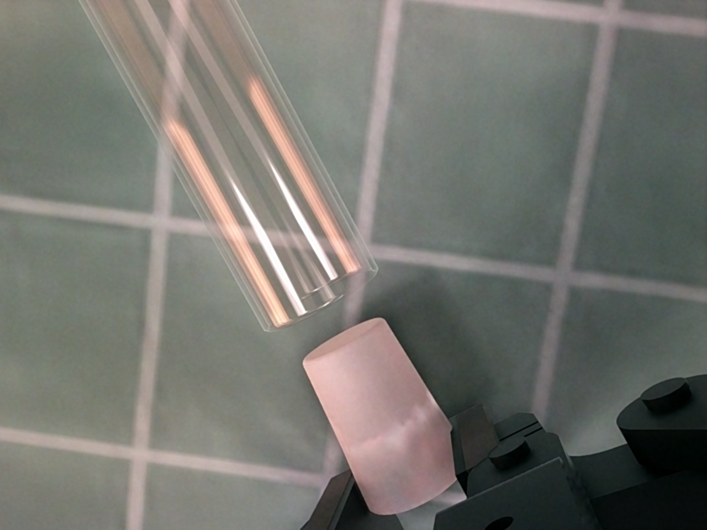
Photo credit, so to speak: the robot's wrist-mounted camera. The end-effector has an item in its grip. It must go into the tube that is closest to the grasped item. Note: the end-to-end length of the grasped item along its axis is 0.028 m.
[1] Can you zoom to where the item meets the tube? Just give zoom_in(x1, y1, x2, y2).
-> zoom_in(210, 200, 540, 530)
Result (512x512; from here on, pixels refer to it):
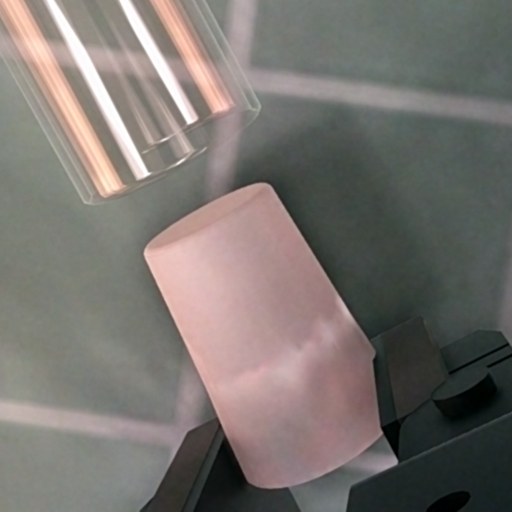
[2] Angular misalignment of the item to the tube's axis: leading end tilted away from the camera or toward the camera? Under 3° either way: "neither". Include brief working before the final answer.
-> Leading end at (204, 215)
20 mm back along its center line: (290, 372)
If it were straight, that would be at (288, 368)
The difference has a component of 4.8 px toward the camera
At about 3.42 px/mm, that's 4.8 / 3.42 = 1.4 mm
Its back end leans asin(1.4 / 20) = 4° that way, so its leading end points away from the camera
=> Away
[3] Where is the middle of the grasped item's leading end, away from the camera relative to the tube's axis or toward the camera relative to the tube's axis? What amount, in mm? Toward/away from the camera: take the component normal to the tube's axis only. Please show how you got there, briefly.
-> Leading end at (204, 215), tube at (173, 154)
Gap along the axis ≈ 9.1 mm
Pushed straight in, it lands at (165, 142)
Its miss has a component of 13.9 px away from the camera
Scale that way ≈ 1.33 px/mm
Offset = 13.9 / 1.33 = 10.5 mm
=> Away, 10.5 mm
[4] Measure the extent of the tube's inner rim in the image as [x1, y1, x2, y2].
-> [92, 110, 254, 201]
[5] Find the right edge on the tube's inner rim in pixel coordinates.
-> (253, 110)
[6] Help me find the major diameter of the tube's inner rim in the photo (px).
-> 184 px
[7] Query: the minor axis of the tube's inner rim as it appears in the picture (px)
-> 27 px
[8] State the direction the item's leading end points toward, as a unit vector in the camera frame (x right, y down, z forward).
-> [-0.47, -0.88, -0.05]
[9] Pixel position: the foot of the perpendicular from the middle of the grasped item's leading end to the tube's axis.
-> (216, 233)
